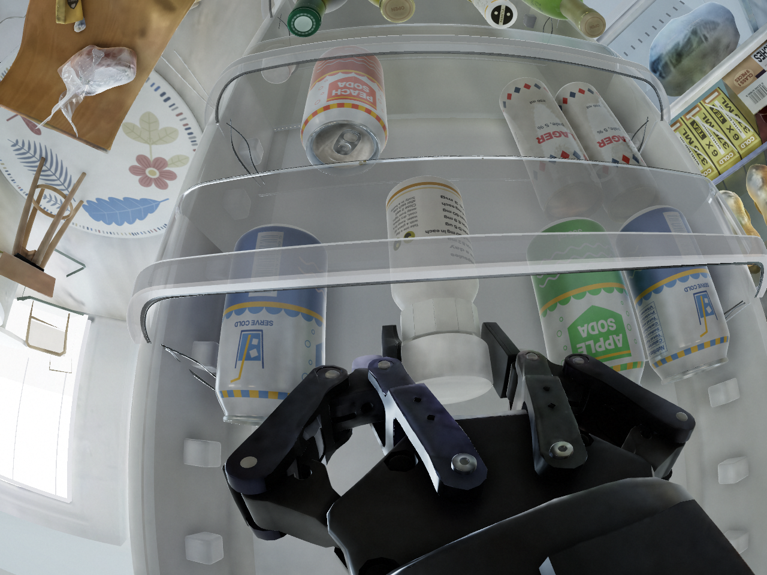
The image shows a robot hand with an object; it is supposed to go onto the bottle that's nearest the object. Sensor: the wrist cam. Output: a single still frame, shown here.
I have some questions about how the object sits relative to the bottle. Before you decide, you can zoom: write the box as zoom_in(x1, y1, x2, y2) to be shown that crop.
zoom_in(330, 280, 490, 440)
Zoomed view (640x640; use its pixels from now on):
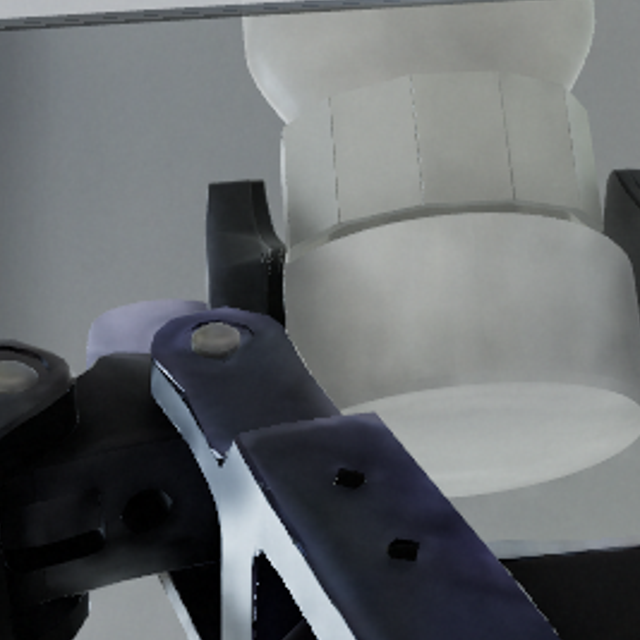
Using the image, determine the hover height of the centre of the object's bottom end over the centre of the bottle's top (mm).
5.7 mm
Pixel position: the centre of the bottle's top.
[444, 252]
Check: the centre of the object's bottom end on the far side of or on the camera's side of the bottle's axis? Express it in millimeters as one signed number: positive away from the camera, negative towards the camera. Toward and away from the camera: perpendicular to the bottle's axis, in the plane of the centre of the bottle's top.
-0.6
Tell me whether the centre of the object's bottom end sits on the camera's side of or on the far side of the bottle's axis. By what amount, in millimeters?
camera's side, 0.6 mm
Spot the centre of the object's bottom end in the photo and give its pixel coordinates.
[445, 298]
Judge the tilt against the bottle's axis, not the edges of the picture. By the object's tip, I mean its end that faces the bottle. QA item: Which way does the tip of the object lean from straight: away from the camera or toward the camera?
The tip leans 10° away from the camera.
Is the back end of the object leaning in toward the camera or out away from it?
toward
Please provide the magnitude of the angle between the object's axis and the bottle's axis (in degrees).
10 degrees
